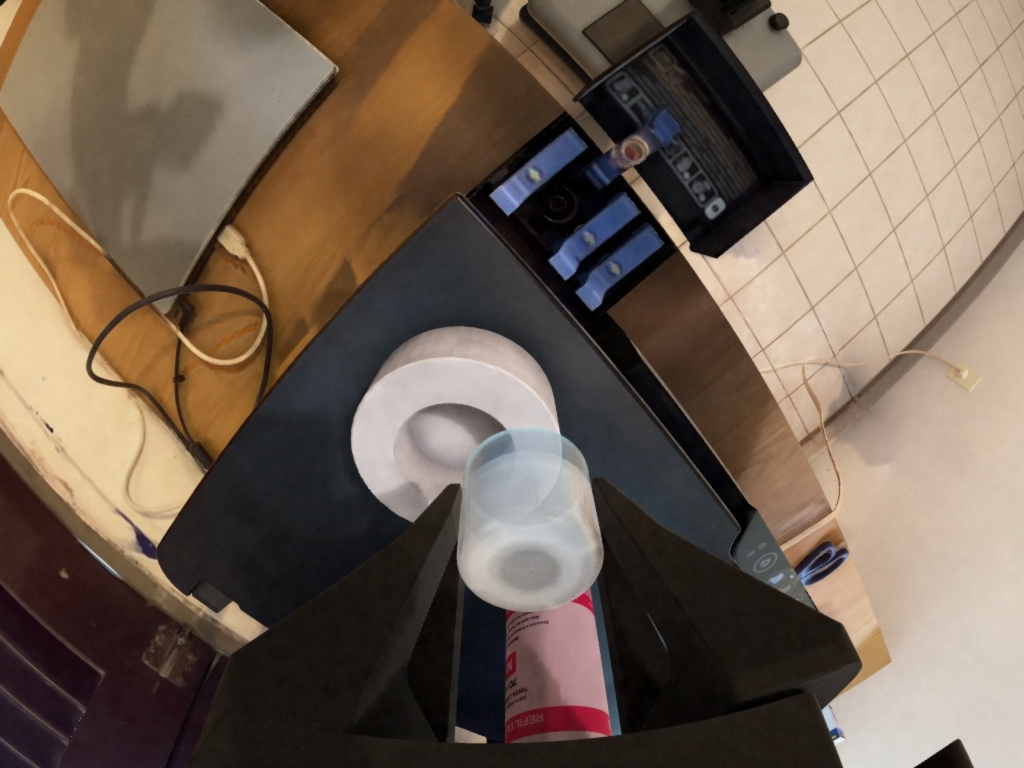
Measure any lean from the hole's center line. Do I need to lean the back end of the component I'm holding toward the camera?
No.
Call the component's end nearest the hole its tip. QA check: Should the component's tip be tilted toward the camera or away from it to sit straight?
The tip should be tilted 4° toward the camera.
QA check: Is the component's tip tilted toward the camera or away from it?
The tip is tilted 4° away from the camera.
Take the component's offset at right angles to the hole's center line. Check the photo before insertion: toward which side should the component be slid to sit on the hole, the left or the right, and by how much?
The left, 21.6 mm
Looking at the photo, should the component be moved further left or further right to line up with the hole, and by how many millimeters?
Further left, 21.6 mm
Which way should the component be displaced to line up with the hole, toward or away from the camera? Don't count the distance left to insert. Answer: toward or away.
away
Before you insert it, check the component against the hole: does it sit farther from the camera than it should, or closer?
Closer
